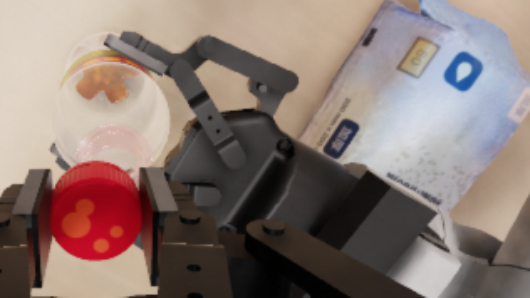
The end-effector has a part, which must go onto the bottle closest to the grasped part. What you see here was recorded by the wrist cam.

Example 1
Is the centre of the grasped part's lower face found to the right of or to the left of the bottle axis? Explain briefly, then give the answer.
Leading end at [95, 201], bottle at [115, 173]
Gap along the axis ≈ 32.8 mm
Pushed straight on, it lands at [94, 166]
Its miss has a component of 20.2 px to the left
Scale that way ≈ 2.5 px/mm
Offset = 20.2 / 2.5 = 8.1 mm
=> Left
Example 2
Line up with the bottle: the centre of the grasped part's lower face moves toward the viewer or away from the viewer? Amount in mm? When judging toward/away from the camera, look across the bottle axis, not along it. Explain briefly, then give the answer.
Leading end at [95, 201], bottle at [115, 173]
Gap along the axis ≈ 32.8 mm
Pushed straight on, it lands at [94, 166]
Its miss has a component of 8.9 px toward the viewer
Scale that way ≈ 2.33 px/mm
Offset = 8.9 / 2.33 = 3.8 mm
=> Away, 3.8 mm
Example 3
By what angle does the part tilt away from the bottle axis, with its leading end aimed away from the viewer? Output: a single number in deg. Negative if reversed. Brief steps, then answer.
If it were straight, the part would be seen about 25° from end-on
It's seen about 24° from end-on
Its tail end leans 25 - 24 = 1° toward the viewer, so its leading end points away from the viewer
=> 1
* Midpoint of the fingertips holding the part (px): [96, 203]
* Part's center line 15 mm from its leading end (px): [96, 221]
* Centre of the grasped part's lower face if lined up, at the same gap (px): [120, 209]
